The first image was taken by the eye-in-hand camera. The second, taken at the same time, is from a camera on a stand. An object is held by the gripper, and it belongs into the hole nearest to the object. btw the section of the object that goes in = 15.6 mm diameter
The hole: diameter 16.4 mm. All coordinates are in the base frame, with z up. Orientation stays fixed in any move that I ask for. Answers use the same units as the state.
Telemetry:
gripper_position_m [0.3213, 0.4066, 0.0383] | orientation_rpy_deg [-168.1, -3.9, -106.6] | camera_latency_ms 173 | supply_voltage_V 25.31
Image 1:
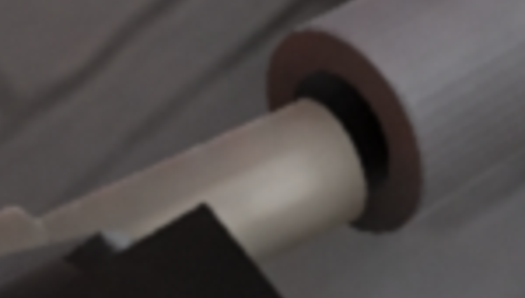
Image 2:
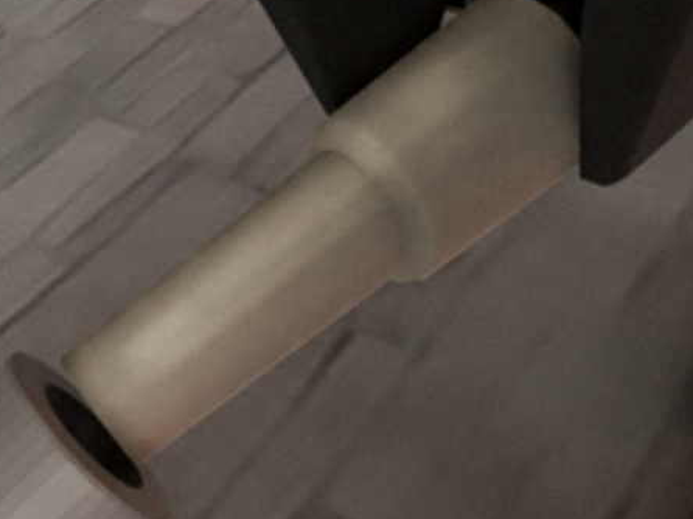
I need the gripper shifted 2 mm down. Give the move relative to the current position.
[0.0000, 0.0000, -0.0020]
